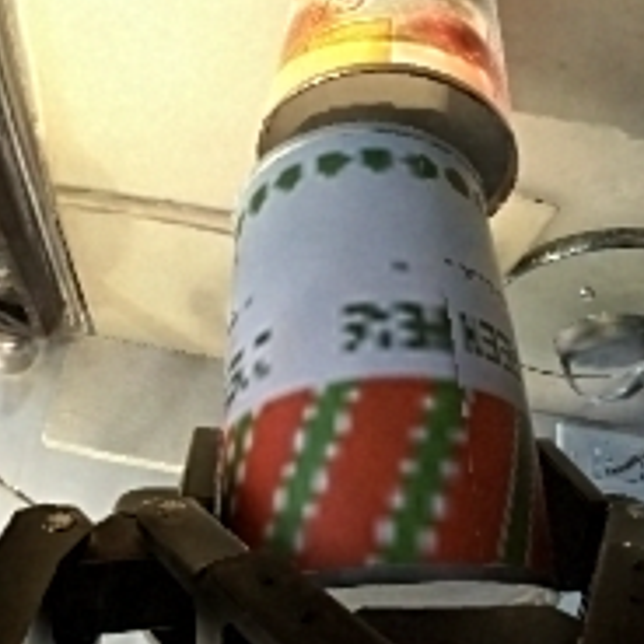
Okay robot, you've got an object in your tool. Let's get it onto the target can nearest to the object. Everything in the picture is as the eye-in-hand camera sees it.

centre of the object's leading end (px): (360, 220)
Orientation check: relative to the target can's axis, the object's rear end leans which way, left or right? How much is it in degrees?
right, 8 degrees
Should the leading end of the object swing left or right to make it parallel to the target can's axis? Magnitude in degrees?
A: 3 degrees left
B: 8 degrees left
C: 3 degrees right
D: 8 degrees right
D
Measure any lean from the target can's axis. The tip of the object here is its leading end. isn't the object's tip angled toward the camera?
no
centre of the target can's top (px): (387, 170)
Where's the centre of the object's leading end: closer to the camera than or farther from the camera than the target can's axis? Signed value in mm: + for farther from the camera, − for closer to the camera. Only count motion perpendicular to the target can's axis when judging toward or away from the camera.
14
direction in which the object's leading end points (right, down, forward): [0.03, -0.82, 0.57]
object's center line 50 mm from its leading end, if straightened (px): (344, 375)
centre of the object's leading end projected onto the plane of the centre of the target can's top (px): (362, 199)
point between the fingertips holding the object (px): (368, 458)
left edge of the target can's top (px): (255, 160)
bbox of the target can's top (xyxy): [255, 68, 519, 247]
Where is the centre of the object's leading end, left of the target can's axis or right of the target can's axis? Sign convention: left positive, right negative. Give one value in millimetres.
7
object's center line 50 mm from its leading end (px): (372, 367)
